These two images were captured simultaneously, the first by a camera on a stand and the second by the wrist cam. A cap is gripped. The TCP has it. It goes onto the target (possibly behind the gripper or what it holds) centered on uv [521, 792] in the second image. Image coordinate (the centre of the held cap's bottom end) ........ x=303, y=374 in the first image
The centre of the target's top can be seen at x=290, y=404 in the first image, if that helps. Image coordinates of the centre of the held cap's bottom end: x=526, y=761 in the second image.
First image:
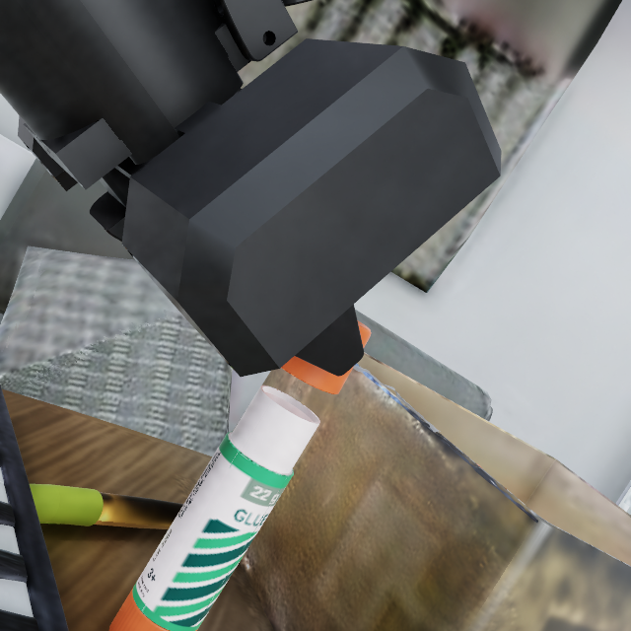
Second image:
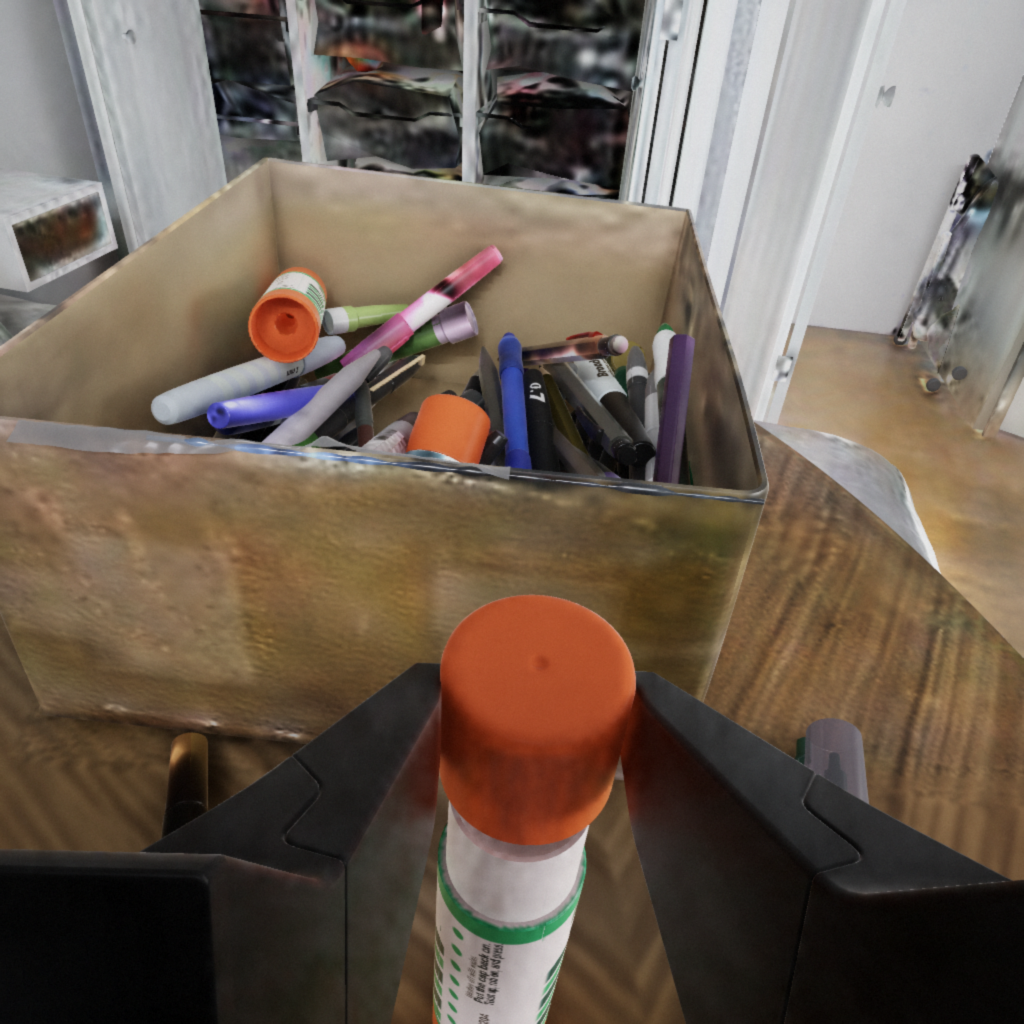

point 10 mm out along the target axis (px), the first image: x=306, y=378
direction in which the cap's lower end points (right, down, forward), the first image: [-0.48, 0.87, 0.08]
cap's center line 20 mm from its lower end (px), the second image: x=537, y=676
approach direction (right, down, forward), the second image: [-0.08, 0.78, 0.62]
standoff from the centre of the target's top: 10.7 mm
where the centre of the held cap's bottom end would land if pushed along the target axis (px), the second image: x=520, y=801
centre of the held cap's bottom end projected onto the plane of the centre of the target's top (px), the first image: x=286, y=402

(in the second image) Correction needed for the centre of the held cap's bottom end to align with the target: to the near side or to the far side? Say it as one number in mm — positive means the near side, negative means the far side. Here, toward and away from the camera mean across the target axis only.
-1.6

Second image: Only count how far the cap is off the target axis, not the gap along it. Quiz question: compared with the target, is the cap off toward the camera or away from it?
Toward it

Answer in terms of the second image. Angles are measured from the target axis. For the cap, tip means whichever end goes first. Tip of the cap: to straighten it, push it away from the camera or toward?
Toward

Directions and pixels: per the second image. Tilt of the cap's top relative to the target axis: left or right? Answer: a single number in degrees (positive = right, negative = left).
-0.7

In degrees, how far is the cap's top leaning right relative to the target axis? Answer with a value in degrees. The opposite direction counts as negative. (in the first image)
-2.2

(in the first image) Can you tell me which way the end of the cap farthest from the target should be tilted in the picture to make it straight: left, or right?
Right
